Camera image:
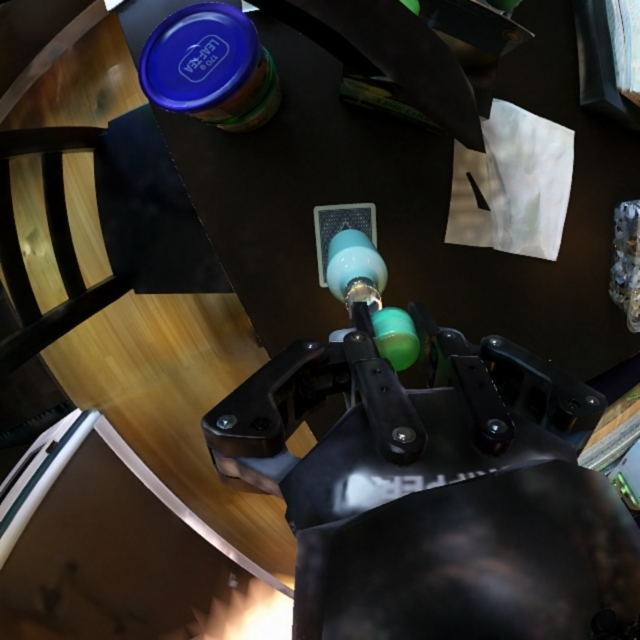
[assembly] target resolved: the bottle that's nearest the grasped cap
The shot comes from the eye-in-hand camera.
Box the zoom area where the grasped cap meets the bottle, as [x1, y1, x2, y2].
[300, 250, 430, 380]
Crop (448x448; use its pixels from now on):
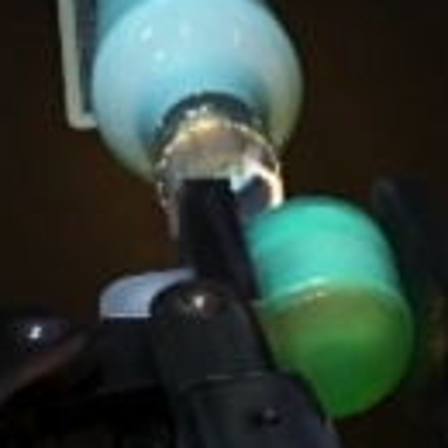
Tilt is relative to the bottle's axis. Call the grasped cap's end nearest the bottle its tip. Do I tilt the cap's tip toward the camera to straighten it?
No.
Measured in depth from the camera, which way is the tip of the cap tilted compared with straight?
Toward the camera
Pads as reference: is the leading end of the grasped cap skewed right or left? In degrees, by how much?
0 degrees
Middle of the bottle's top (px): [224, 208]
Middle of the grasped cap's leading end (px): [306, 271]
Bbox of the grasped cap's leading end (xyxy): [220, 195, 390, 340]
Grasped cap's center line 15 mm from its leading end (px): [322, 331]
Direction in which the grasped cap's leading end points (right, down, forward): [0.02, -0.53, 0.85]
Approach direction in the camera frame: [0.04, -0.41, 0.91]
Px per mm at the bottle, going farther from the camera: 5.4
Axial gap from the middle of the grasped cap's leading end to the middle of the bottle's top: 27 mm
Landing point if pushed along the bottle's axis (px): [281, 200]
